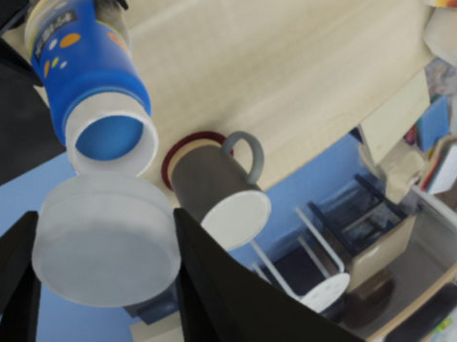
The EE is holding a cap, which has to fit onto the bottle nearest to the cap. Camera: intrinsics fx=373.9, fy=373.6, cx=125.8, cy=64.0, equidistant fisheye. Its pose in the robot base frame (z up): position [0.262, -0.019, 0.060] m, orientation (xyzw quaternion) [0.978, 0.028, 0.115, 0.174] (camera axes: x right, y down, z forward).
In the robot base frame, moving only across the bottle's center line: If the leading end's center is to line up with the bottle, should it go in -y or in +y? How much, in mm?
5 mm +y
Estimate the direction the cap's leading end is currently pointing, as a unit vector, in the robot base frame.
[0.18, 0.03, -0.98]
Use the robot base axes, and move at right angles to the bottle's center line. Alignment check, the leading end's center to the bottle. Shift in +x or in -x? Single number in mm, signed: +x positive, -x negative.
8
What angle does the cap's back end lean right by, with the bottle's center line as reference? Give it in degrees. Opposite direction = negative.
-10
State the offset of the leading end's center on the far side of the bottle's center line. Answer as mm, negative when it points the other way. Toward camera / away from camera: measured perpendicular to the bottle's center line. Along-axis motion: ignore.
3
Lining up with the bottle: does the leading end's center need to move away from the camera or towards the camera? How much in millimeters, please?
3 mm towards
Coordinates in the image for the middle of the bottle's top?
(114, 150)
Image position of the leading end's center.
(106, 221)
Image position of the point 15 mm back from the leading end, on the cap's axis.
(106, 258)
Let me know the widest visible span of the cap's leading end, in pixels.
133
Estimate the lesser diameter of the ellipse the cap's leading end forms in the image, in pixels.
91
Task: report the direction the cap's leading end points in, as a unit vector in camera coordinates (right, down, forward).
[-0.03, -0.37, 0.93]
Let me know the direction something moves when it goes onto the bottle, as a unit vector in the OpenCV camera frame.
[-0.22, -0.35, 0.91]
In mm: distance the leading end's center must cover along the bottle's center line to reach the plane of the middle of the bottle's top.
32 mm
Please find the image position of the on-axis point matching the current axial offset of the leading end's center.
(134, 207)
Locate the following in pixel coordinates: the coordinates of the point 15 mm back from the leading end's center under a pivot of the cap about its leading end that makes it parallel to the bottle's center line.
(116, 257)
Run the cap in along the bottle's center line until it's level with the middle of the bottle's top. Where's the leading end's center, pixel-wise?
(91, 162)
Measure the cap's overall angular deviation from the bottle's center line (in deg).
11
